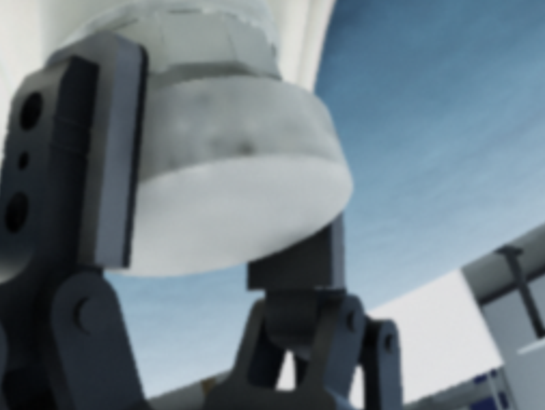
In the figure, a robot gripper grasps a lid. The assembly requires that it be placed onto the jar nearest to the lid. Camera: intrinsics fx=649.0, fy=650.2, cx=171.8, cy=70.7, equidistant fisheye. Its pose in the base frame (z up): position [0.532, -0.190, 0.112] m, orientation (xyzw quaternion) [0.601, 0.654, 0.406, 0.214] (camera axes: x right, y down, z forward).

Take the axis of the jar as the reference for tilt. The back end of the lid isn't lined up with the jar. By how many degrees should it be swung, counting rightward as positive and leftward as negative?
+1.9°

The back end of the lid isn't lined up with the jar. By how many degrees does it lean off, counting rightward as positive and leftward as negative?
-1.9°

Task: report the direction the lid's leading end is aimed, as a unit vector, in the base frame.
[-0.02, 0.03, -1.00]

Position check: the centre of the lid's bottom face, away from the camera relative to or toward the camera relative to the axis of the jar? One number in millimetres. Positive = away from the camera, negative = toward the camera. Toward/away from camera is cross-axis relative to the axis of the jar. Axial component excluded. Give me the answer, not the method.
0

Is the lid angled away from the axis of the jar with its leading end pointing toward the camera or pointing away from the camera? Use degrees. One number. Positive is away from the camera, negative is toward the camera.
-0.7

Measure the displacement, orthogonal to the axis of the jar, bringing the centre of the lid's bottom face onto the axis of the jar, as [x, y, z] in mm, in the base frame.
[0.4, -2.5, 0.0]

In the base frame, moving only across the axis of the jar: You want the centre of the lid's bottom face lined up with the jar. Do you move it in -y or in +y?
-y

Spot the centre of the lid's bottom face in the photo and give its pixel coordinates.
[198, 154]

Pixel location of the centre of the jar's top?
[179, 134]

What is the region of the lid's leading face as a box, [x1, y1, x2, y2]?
[61, 74, 329, 212]

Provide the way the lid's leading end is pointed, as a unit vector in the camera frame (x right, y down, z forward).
[-0.18, -0.80, 0.57]

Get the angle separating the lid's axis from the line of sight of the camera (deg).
63.0

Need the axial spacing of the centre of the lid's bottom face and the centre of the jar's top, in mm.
5

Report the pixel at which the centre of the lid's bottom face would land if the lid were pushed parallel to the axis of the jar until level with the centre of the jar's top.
[192, 132]

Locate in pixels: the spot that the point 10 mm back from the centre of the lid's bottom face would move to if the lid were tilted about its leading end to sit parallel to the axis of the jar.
[209, 199]
